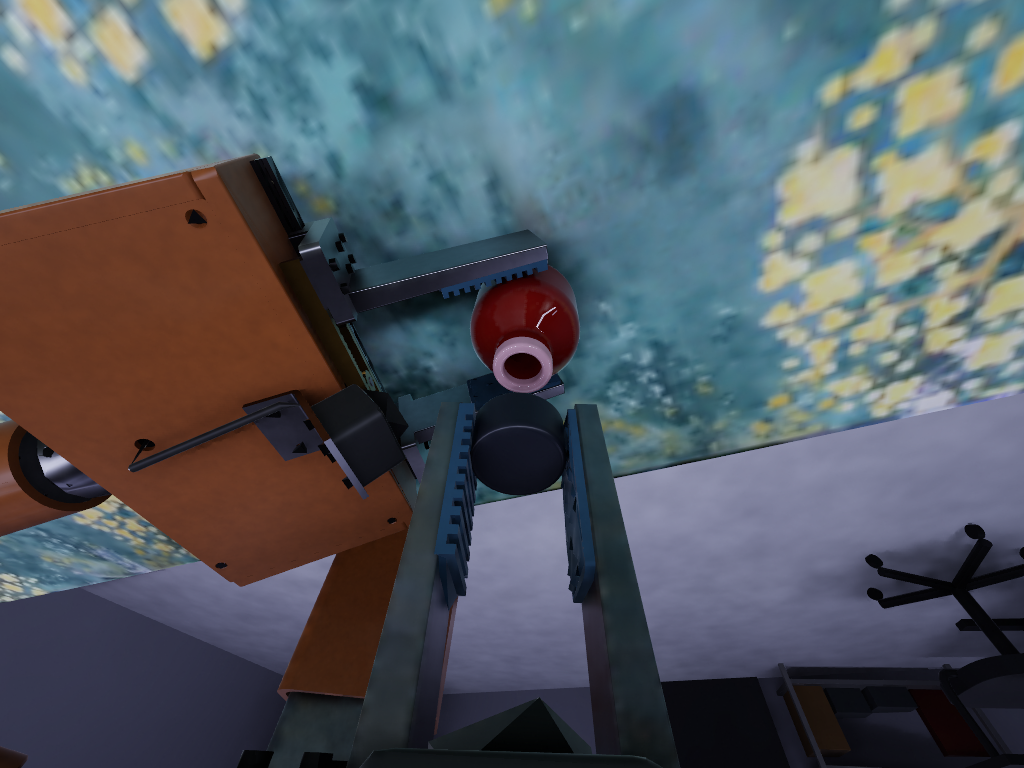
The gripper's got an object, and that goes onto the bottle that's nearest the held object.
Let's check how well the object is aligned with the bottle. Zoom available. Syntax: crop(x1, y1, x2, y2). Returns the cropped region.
crop(370, 290, 590, 510)
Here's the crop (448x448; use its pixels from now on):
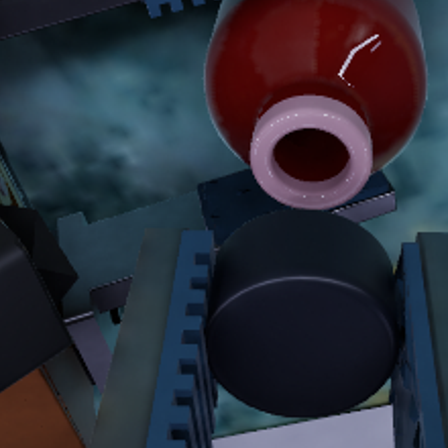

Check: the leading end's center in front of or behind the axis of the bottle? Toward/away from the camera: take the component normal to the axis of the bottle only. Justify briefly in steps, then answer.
Leading end at (302, 283), bottle at (309, 164)
Gap along the axis ≈ 32.7 mm
Pushed straight on, it lands at (310, 150)
Its miss has a component of 14.2 px toward the viewer
Scale that way ≈ 4.62 px/mm
Offset = 14.2 / 4.62 = 3.1 mm
=> In front

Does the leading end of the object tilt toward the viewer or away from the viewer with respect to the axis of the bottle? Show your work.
Leading end at (302, 283)
10 mm back along its center line: (301, 332)
If it were straight, that would be at (299, 338)
The difference has a component of 5.7 px toward the viewer
At about 5.12 px/mm, that's 5.7 / 5.12 = 1.1 mm
Its tail end leans asin(1.1 / 10) = 6° that way, so its leading end points away from the viewer
=> Away
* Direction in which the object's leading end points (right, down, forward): [0.03, -0.53, 0.85]
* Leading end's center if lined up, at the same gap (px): (302, 299)
